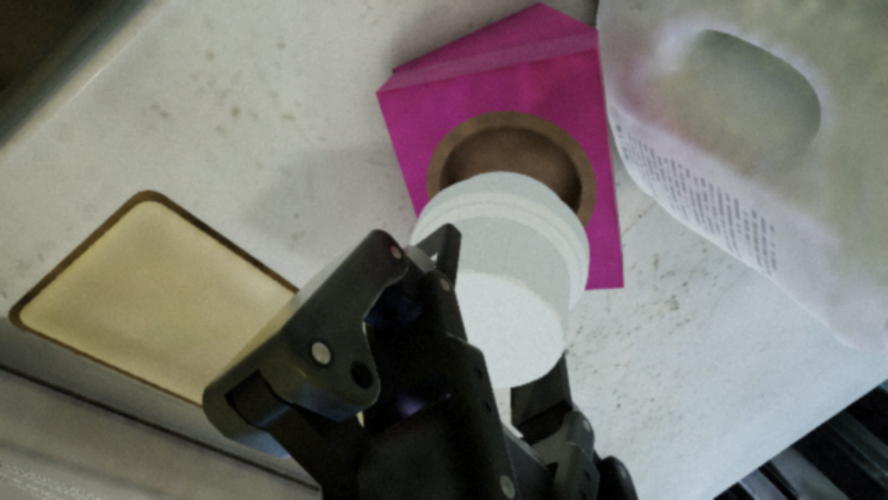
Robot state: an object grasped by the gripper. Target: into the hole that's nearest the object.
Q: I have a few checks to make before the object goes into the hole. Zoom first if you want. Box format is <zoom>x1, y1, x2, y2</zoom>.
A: <zoom>370, 40, 690, 360</zoom>
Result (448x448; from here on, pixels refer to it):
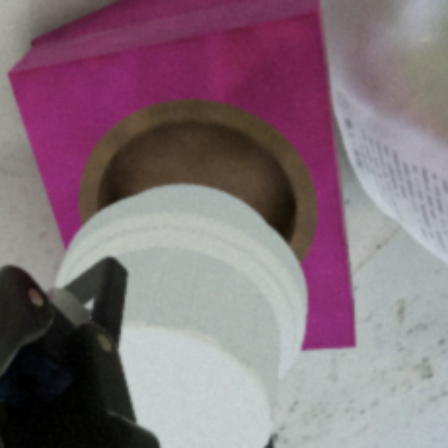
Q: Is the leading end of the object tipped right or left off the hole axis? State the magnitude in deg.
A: left, 1°
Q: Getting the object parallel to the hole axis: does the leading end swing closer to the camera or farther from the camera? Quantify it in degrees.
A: farther, 2°
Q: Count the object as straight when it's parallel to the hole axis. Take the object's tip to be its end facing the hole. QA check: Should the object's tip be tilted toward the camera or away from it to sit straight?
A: The tip should be tilted 2° away from the camera.
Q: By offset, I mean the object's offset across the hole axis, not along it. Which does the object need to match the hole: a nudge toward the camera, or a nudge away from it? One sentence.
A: It needs a nudge toward the camera.
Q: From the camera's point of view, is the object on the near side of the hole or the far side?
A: The far side.
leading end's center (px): (188, 264)
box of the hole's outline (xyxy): [97, 120, 296, 296]
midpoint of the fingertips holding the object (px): (164, 351)
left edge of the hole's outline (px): (98, 188)
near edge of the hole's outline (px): (219, 123)
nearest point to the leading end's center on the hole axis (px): (192, 217)
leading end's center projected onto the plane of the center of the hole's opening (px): (189, 260)
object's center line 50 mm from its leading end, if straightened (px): (160, 367)
